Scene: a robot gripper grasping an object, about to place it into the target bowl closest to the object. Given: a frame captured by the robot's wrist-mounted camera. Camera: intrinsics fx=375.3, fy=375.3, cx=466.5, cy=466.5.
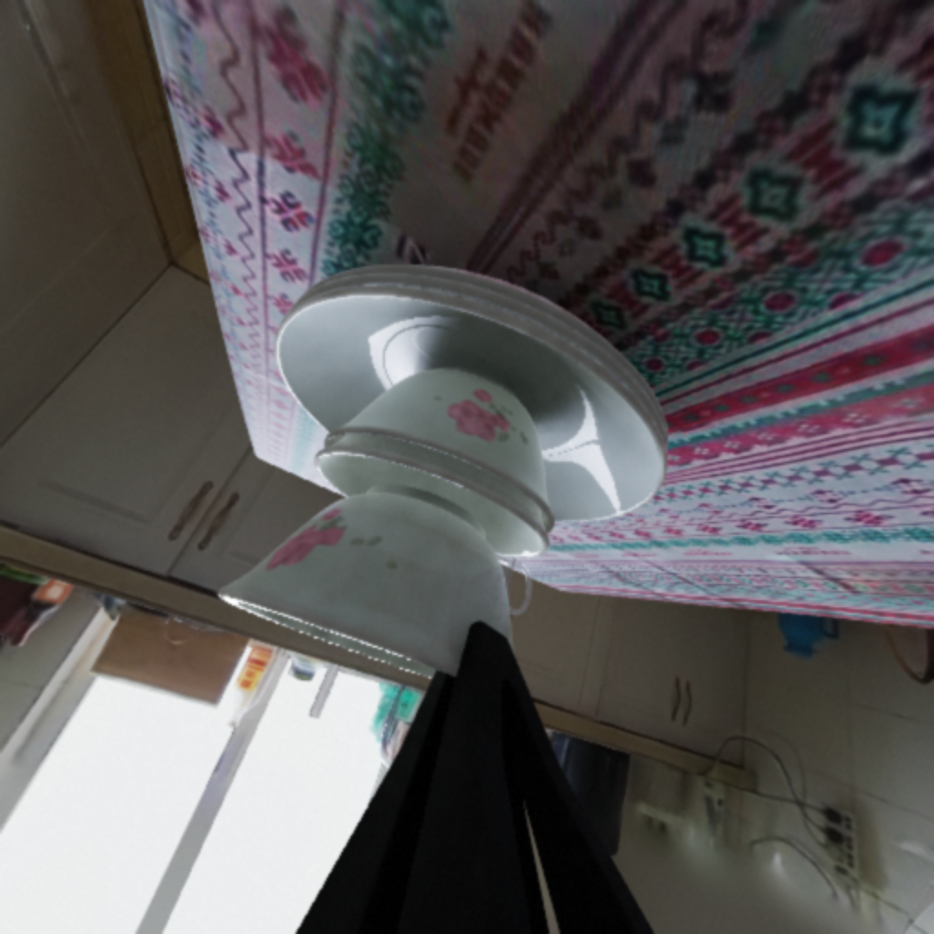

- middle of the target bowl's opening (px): [428, 512]
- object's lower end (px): [425, 519]
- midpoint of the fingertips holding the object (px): [480, 631]
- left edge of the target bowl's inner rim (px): [320, 472]
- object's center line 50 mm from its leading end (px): [377, 641]
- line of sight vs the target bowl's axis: 76°
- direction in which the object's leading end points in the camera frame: [0.29, -0.81, 0.51]
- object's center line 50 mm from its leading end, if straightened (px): [378, 641]
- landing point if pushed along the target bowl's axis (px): [429, 508]
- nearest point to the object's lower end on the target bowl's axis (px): [424, 522]
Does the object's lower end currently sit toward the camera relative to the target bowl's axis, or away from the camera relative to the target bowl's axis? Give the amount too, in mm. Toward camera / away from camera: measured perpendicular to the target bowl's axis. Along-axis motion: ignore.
Hard to tell from this view: somewhere between 18.0 mm toward and 3.0 mm toward. A closer look or another angle would help.
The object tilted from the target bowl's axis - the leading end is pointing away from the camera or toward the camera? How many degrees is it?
away, 9°
